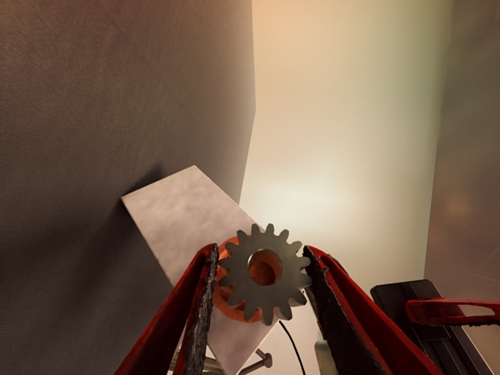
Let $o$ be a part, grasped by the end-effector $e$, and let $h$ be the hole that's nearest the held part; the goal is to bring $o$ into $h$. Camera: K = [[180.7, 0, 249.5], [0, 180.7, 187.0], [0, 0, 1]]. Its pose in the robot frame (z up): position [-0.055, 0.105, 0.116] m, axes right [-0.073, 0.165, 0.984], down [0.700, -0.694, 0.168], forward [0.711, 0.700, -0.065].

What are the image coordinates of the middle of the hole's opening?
(248, 271)

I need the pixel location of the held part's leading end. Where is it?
(261, 276)

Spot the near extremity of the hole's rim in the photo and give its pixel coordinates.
(237, 310)

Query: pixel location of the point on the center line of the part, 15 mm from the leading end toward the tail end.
(263, 270)

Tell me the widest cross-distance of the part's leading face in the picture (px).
84 px

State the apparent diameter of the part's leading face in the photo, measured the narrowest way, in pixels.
75 px

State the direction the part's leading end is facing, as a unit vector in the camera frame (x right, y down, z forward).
[0.00, 0.57, 0.82]

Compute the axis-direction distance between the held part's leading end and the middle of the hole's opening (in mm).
15 mm

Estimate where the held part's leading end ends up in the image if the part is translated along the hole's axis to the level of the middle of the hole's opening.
(259, 284)

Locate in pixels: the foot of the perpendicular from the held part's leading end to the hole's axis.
(250, 262)

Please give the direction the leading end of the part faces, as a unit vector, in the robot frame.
[0.98, 0.17, 0.04]

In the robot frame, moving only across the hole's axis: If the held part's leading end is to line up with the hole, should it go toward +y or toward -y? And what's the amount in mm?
+y, 6 mm

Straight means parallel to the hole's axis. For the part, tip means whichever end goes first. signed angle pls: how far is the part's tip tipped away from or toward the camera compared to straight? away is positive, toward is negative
+10°

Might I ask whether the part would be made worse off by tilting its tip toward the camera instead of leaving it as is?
No

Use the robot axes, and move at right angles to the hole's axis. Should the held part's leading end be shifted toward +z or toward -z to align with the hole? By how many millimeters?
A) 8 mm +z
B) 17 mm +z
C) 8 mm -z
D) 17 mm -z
C

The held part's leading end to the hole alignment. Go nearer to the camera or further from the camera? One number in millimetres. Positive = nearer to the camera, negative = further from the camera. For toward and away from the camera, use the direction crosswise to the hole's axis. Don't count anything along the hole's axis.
-6

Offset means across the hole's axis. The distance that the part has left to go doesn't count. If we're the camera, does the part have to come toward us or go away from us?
away from us

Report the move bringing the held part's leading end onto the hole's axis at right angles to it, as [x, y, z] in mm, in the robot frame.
[0.0, 6.5, -7.8]

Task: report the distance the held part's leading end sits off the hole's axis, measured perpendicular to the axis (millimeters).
10 mm
